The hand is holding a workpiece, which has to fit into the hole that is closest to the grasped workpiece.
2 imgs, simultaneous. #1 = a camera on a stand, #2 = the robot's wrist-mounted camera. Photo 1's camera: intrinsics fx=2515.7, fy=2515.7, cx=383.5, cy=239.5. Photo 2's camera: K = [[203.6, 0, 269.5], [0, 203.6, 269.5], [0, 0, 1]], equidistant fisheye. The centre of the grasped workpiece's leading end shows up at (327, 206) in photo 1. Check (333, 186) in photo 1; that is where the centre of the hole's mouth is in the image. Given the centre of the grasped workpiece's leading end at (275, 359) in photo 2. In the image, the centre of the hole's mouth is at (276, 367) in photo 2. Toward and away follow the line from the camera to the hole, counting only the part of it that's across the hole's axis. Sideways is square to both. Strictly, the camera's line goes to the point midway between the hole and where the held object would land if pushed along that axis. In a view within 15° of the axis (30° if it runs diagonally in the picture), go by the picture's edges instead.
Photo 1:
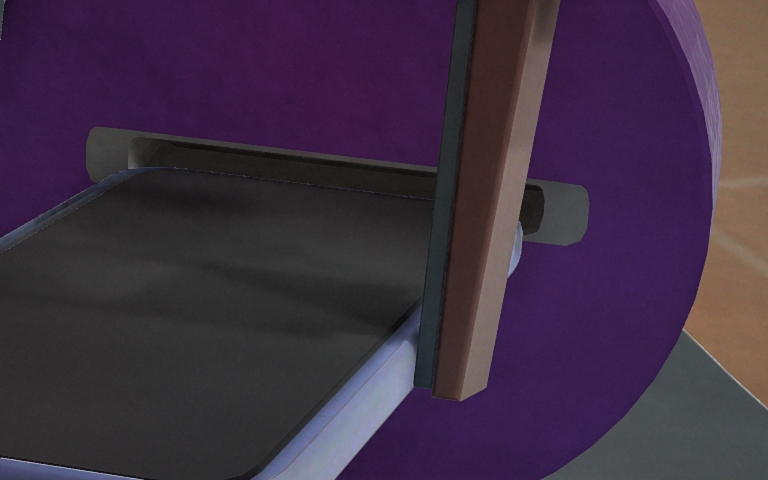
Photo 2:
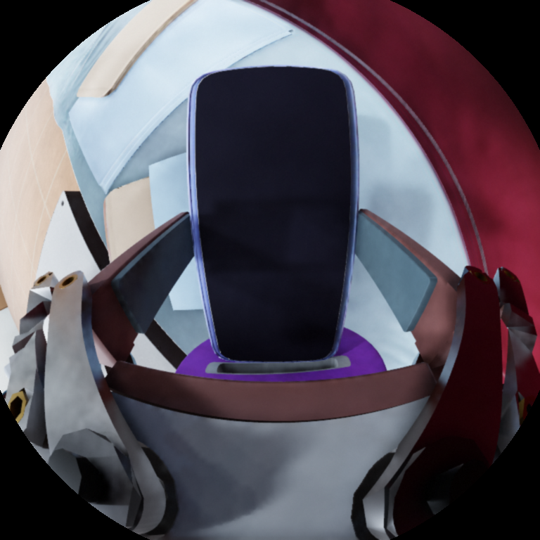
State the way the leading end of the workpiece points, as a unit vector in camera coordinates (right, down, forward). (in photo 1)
[0.25, -0.23, 0.94]
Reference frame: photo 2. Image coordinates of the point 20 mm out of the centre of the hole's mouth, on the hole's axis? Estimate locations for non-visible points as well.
(273, 342)
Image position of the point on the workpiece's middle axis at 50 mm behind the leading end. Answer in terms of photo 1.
(243, 272)
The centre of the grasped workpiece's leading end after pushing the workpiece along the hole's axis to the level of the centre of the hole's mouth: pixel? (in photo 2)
(276, 365)
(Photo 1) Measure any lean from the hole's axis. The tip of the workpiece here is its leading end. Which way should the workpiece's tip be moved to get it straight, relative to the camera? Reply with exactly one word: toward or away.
toward
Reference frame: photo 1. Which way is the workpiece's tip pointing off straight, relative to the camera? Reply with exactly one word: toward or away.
away
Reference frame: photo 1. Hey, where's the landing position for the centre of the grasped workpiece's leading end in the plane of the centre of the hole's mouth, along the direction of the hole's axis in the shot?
(333, 197)
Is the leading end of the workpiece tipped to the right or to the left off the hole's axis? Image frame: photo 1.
Right
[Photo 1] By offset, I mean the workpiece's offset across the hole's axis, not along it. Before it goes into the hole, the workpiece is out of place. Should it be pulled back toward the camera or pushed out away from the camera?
Pulled back
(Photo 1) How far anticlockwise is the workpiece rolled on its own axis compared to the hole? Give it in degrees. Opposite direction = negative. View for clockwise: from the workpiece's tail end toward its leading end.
1.4
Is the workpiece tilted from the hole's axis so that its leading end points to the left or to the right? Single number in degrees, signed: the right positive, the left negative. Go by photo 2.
-4.2
